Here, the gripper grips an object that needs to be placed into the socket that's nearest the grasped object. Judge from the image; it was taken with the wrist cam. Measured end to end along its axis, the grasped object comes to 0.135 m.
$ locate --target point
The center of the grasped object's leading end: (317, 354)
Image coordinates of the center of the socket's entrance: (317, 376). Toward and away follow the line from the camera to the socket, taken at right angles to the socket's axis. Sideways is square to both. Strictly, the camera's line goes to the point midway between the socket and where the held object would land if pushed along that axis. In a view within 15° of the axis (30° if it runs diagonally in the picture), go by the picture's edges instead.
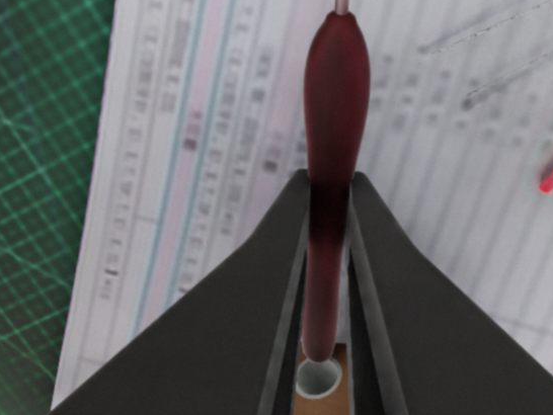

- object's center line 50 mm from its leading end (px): (327, 221)
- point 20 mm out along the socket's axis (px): (292, 329)
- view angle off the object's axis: 29 degrees
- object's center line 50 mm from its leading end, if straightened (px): (249, 223)
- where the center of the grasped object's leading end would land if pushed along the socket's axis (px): (318, 356)

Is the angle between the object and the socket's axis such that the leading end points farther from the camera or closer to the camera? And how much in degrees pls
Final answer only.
farther, 11 degrees

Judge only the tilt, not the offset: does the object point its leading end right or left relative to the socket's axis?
left

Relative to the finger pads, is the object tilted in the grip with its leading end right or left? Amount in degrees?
left, 1 degree

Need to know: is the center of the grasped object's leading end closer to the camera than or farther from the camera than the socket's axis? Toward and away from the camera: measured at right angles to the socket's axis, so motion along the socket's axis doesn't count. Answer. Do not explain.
farther

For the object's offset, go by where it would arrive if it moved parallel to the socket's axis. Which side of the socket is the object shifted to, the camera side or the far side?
The far side, 4.0 mm.
